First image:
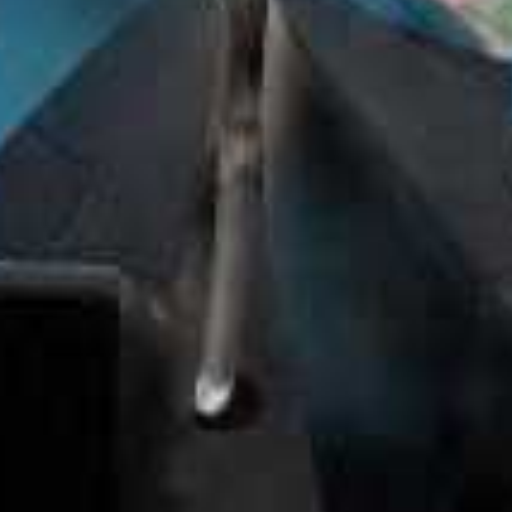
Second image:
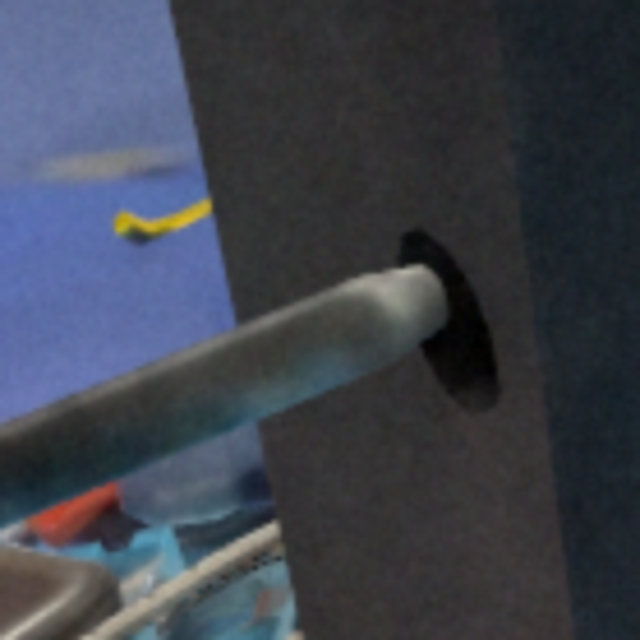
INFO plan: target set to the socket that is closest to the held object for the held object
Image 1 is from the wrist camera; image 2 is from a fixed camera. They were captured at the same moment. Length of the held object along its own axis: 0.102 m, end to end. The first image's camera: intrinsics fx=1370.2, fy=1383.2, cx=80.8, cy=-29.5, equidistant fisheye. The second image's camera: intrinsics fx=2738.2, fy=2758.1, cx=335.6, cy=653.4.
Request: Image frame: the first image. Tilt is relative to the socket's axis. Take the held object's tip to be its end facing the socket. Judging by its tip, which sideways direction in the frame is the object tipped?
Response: Right

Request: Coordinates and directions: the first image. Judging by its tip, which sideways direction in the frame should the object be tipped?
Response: Left

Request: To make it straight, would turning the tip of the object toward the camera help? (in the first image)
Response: Yes

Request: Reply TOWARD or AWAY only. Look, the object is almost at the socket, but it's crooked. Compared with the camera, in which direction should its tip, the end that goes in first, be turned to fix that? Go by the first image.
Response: TOWARD

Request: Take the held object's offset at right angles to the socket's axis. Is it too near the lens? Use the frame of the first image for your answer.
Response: Yes

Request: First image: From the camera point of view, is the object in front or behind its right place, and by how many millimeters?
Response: In front, 2.3 mm
